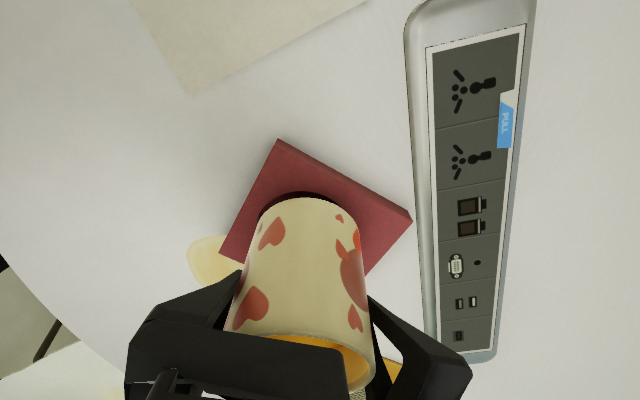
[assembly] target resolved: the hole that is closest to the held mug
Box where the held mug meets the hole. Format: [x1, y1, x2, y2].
[150, 110, 440, 400]
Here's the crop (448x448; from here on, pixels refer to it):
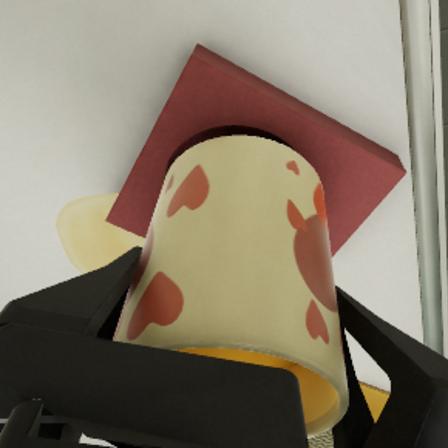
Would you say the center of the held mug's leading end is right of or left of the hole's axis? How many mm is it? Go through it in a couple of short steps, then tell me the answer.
Leading end at (243, 194), hole at (237, 192)
Gap along the axis ≈ 13.2 mm
Pushed straight in, it lands at (245, 180)
Its miss has a component of 6.8 px right
Scale that way ≈ 1.85 px/mm
Offset = 6.8 / 1.85 = 3.7 mm
Final answer: 3.7 mm right
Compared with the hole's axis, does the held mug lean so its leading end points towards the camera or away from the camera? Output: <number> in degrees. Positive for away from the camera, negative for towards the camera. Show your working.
If it were straight, the held mug would be seen about 35° from end-on
It's seen about 46° from end-on
Its tail end leans 46 - 35 = 11° away from the camera, so its leading end points towards the camera
Final answer: -11
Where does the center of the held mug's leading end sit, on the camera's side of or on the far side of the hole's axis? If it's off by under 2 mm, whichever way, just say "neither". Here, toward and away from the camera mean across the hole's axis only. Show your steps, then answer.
Leading end at (243, 194), hole at (237, 192)
Gap along the axis ≈ 13.2 mm
Pushed straight in, it lands at (245, 180)
Its miss has a component of 12.7 px towards the camera
Scale that way ≈ 1.54 px/mm
Offset = 12.7 / 1.54 = 8.2 mm
Final answer: camera's side
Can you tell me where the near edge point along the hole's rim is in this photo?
(244, 125)
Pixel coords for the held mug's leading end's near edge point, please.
(251, 134)
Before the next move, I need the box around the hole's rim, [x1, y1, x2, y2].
[162, 125, 311, 249]
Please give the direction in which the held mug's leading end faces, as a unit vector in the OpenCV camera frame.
[0.03, -0.62, 0.79]
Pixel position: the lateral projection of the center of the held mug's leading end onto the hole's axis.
(235, 206)
